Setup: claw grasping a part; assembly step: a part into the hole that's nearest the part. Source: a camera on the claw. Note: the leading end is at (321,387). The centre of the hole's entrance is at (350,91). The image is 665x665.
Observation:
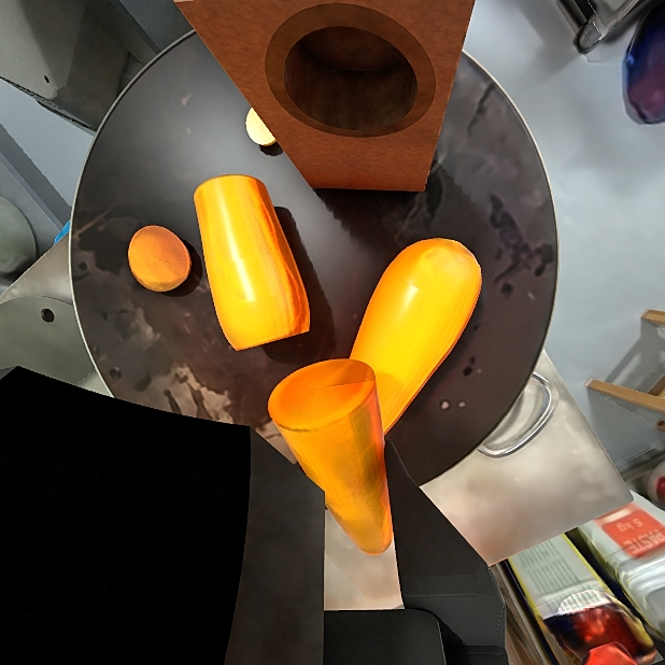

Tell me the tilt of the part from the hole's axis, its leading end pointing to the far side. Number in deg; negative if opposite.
-16
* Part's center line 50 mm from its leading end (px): (349,468)
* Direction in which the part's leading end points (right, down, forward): [-0.25, -0.87, -0.44]
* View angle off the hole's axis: 57 degrees
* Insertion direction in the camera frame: [0.10, -0.98, -0.17]
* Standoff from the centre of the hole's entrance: 107.3 mm
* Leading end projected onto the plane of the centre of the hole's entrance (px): (348,89)
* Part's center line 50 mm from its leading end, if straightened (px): (311,495)
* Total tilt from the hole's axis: 26 degrees
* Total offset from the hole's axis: 1.0 mm
